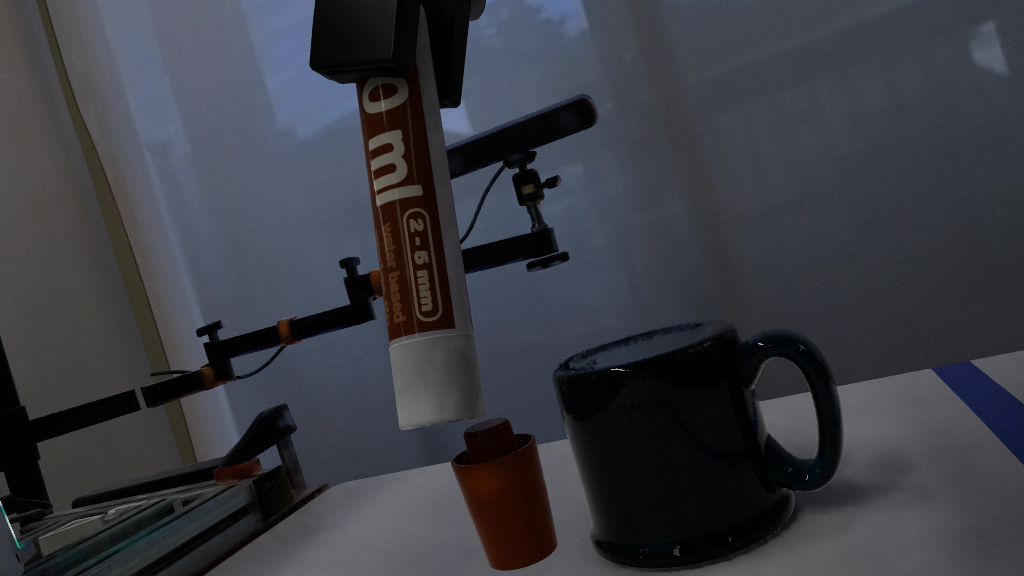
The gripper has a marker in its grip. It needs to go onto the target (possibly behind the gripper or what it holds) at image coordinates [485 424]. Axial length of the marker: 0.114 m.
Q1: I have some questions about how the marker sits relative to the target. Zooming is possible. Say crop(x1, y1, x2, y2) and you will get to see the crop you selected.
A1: crop(320, 270, 620, 570)
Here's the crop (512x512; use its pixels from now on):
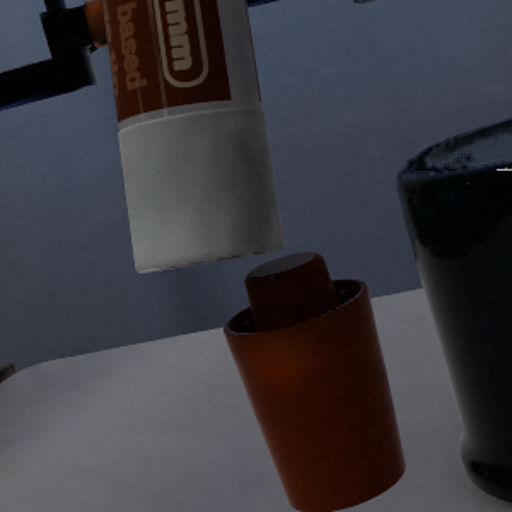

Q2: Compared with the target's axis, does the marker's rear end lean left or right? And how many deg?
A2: Right, 8 degrees

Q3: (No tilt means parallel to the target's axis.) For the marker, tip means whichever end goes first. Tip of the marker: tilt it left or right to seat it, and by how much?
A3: Right by 8°

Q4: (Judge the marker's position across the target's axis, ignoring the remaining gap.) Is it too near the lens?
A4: Yes

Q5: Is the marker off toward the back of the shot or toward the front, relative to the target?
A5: Toward the front

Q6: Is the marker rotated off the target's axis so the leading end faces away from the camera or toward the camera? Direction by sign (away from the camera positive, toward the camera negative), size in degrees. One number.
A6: -12

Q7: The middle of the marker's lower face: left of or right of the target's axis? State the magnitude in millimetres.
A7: Left, 7.9 mm

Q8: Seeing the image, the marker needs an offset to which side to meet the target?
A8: The right
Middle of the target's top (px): [282, 264]
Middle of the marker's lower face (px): [211, 261]
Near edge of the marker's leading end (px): [211, 259]
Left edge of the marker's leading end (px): [136, 273]
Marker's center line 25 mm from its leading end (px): [182, 53]
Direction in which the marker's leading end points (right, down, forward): [0.16, 0.97, -0.19]
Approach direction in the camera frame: [0.28, 0.96, 0.03]
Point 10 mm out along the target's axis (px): [258, 185]
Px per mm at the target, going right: 8.3
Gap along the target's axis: 3.7 mm
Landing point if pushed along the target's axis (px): [220, 291]
